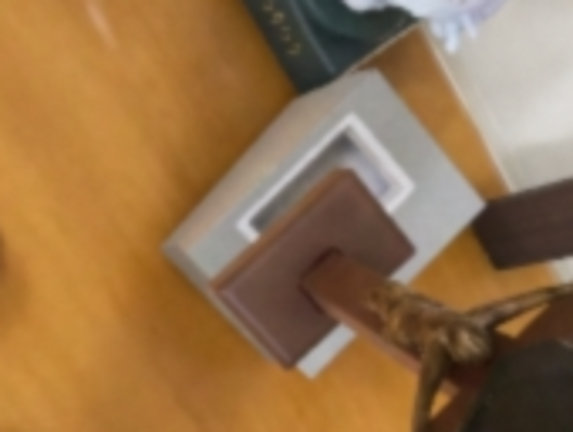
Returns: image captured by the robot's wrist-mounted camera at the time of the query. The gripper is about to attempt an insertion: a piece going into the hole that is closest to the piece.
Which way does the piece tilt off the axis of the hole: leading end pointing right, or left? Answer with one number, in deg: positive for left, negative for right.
+0.2
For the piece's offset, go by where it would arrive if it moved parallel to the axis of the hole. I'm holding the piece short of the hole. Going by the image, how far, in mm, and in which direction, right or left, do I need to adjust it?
30 mm, right
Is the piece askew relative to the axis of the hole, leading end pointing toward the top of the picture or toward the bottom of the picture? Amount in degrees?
0.9° down
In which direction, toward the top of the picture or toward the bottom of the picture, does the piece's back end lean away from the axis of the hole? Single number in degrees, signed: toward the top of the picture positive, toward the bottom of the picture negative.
+0.9
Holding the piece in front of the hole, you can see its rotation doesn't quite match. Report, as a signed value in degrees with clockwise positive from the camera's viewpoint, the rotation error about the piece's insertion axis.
+2.3 degrees
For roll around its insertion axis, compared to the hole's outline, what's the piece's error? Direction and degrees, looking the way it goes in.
Clockwise 2.3°
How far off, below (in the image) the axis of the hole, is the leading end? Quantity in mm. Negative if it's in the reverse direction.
+11
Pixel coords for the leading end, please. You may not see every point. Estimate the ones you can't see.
(307, 265)
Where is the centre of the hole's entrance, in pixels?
(327, 205)
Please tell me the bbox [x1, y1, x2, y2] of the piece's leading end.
[204, 164, 403, 364]
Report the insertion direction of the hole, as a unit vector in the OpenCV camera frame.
[-0.30, -0.19, 0.93]
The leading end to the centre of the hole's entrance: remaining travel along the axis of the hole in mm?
Unclear at this size: probably 69 to 106 mm. A closer look would help.
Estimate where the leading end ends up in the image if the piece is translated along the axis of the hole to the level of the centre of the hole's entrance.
(252, 235)
